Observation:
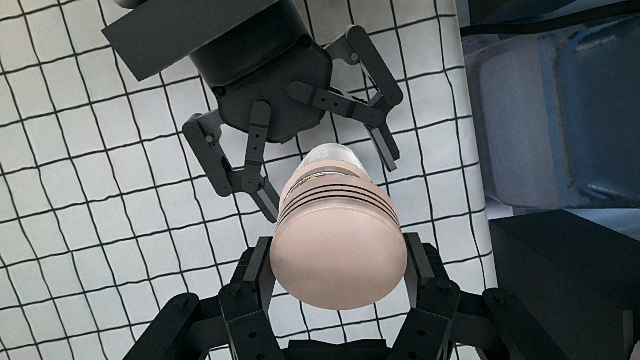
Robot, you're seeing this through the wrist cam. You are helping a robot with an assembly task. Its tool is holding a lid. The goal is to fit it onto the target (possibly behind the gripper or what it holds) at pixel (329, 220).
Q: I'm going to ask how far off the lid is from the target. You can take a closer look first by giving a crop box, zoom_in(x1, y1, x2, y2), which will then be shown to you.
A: zoom_in(230, 140, 440, 350)
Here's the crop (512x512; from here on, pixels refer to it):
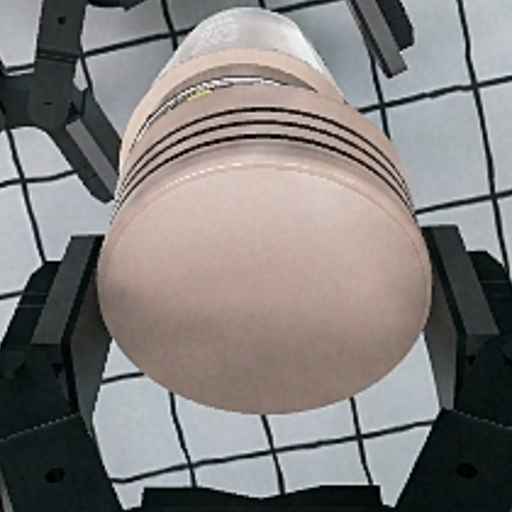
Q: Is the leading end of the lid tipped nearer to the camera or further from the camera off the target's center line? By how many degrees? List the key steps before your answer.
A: Leading end at (263, 214)
20 mm back along its center line: (263, 276)
If it were straight, that would be at (264, 245)
The difference has a component of 32.9 px further from the camera
At about 4.96 px/mm, that's 32.9 / 4.96 = 6.6 mm
Its tail end leans asin(6.6 / 20) = 19° that way, so its leading end points nearer to the camera
Final answer: Nearer, 19 degrees
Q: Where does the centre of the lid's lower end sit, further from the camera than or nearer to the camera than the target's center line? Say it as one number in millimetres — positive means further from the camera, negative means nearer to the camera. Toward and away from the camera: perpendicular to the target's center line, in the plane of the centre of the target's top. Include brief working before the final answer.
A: Leading end at (263, 214), target at (242, 195)
Gap along the axis ≈ 13.1 mm
Pushed straight on, it lands at (262, 196)
Its miss has a component of 1.3 px further from the camera
Scale that way ≈ 4.25 px/mm
Offset = 1.3 / 4.25 = 0.3 mm
Final answer: 0.3
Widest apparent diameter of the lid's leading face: 297 px
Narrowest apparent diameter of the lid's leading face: 240 px
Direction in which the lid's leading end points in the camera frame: [0.04, -0.49, 0.87]
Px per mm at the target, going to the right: 4.4
